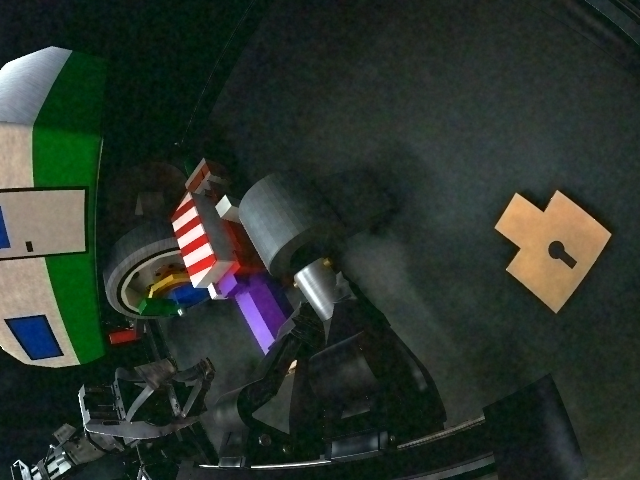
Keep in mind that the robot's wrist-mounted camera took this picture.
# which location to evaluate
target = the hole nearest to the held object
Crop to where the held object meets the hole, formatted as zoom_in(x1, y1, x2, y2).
zoom_in(250, 200, 370, 320)
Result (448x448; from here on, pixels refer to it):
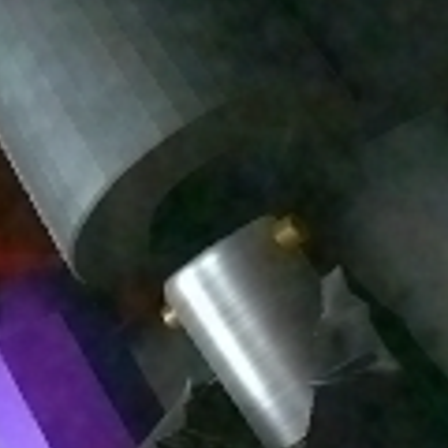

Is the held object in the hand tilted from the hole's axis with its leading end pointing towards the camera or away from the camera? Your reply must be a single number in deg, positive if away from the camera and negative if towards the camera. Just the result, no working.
-15

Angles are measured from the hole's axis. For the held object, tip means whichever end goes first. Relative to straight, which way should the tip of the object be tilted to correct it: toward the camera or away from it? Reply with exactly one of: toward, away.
away

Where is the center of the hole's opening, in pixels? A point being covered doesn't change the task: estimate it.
[218, 193]

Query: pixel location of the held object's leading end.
[217, 250]

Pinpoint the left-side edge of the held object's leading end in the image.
[160, 287]

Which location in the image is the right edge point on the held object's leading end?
[273, 212]

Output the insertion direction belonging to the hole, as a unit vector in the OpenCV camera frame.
[-0.52, -0.75, 0.41]

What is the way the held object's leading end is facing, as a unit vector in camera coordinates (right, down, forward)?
[-0.55, -0.82, 0.16]

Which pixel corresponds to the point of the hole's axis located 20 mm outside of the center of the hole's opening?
[294, 306]

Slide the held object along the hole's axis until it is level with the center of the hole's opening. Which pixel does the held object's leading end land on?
[194, 215]

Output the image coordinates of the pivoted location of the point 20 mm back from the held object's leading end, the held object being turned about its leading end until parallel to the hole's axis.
[293, 366]
